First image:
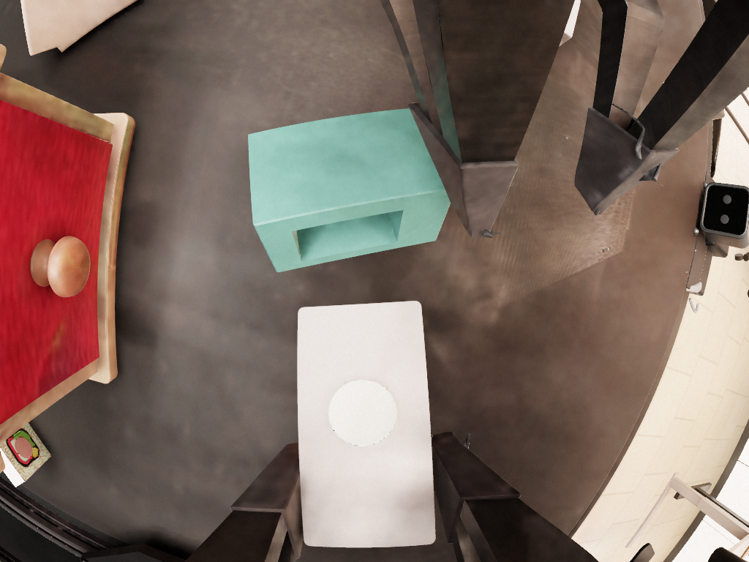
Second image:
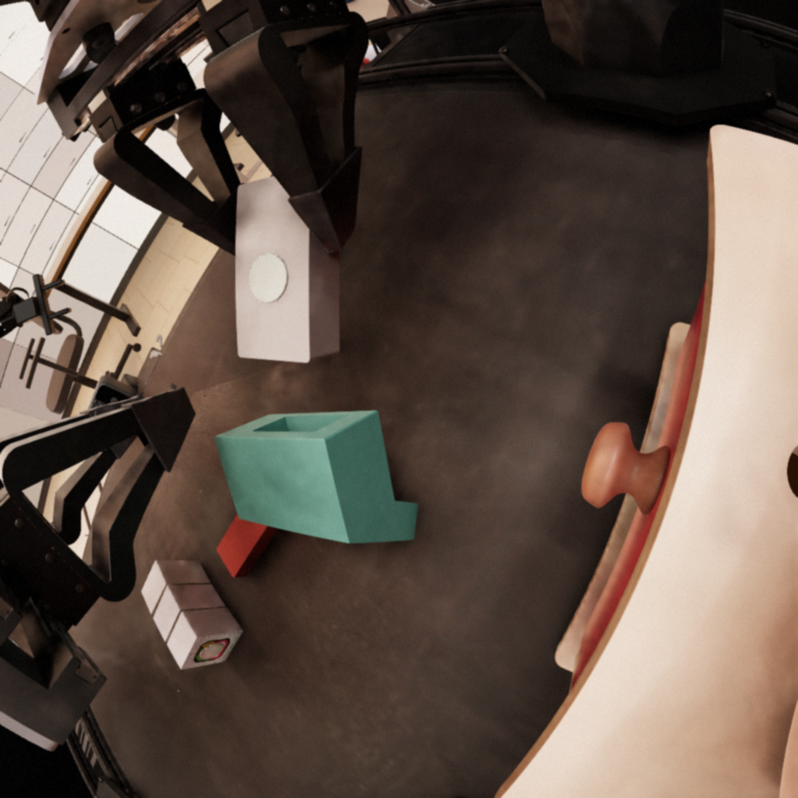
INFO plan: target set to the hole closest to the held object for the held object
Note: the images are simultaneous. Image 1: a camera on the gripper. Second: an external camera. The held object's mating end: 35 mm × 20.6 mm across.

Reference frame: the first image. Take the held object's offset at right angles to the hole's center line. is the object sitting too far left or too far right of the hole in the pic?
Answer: too far left
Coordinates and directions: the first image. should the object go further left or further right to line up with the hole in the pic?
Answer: further right
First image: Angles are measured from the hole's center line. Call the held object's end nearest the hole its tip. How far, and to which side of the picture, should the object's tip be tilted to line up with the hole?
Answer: 11° to the left
